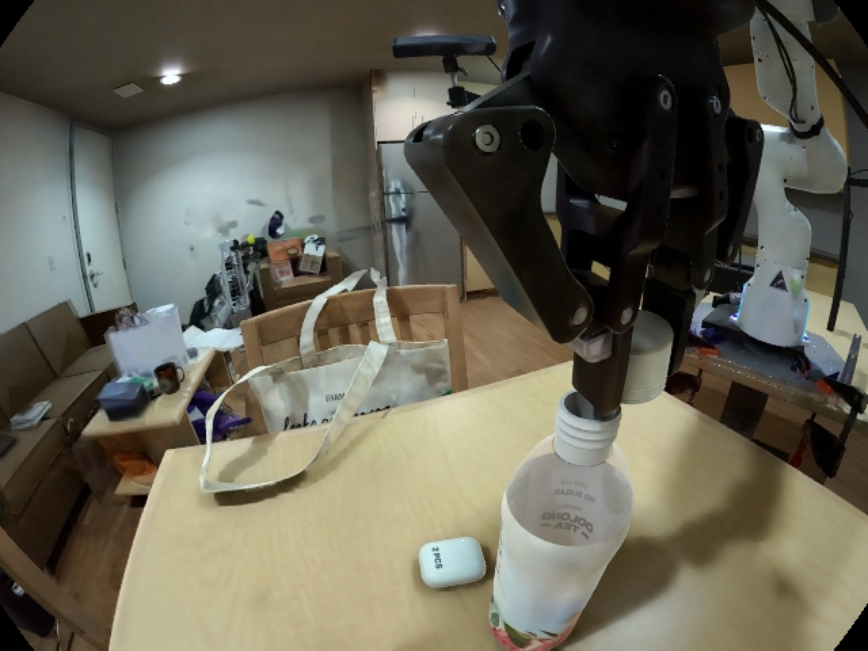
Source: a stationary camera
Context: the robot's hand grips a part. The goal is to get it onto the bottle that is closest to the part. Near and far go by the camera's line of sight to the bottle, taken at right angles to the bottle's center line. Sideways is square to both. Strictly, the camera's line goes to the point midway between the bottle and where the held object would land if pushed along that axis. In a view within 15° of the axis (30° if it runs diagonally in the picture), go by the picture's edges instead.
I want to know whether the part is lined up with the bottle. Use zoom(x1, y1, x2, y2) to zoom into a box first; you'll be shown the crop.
zoom(500, 260, 730, 490)
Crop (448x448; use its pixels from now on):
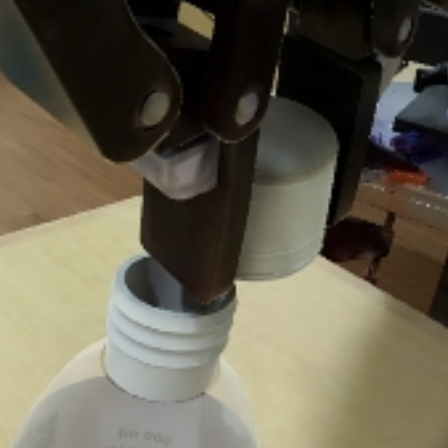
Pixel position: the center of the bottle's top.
(176, 281)
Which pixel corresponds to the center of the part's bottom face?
(249, 228)
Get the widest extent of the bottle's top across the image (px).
121 px
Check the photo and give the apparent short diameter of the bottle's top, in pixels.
66 px
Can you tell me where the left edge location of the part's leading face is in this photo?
(174, 219)
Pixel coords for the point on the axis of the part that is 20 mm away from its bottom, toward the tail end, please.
(259, 146)
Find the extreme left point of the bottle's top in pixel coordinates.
(117, 270)
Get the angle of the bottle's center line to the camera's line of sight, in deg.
58.3°
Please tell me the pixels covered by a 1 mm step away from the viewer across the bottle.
2.6
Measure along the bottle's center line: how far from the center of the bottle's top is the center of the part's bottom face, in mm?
9.0 mm
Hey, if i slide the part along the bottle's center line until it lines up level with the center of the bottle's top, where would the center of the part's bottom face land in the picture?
(241, 266)
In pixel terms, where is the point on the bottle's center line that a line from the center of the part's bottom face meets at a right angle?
(182, 242)
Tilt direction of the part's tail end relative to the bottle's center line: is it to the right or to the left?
Left
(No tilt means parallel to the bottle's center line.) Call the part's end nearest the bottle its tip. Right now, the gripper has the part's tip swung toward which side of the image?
Right
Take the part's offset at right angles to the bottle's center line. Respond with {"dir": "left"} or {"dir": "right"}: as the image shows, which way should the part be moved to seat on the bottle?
{"dir": "left"}
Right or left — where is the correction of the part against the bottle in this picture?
Left
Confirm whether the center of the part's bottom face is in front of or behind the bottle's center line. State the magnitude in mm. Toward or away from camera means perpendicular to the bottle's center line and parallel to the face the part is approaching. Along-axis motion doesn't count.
Behind, 10.4 mm
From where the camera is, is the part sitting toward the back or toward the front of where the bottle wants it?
back
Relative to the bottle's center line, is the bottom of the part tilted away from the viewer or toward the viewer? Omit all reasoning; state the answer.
Away
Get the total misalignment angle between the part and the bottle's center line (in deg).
12.3°
